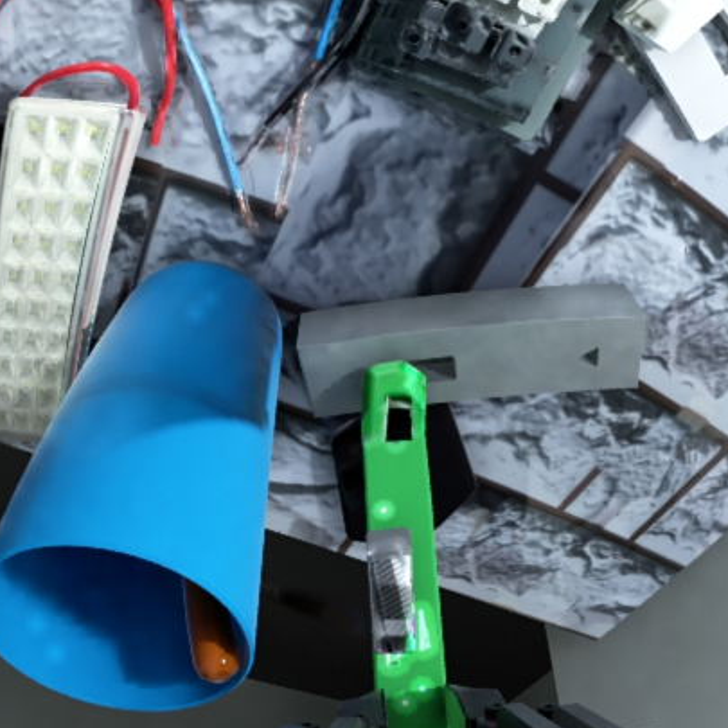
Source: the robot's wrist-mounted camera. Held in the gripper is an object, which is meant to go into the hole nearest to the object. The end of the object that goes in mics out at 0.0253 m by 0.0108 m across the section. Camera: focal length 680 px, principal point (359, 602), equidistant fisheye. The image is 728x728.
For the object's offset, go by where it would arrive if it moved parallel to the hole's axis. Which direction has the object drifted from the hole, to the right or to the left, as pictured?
It has drifted to the left.
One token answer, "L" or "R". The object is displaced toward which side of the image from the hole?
L
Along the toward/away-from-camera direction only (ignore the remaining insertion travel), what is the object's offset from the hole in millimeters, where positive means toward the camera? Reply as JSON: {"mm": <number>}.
{"mm": 5.5}
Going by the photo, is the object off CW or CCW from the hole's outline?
It's off 6° CW.
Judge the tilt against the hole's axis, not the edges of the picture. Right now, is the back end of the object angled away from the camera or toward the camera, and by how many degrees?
Away from the camera, 23 degrees
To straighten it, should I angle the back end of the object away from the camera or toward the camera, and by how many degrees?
Toward the camera, 23 degrees
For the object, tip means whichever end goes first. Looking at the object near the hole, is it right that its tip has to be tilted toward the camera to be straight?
No
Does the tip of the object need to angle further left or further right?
Further left
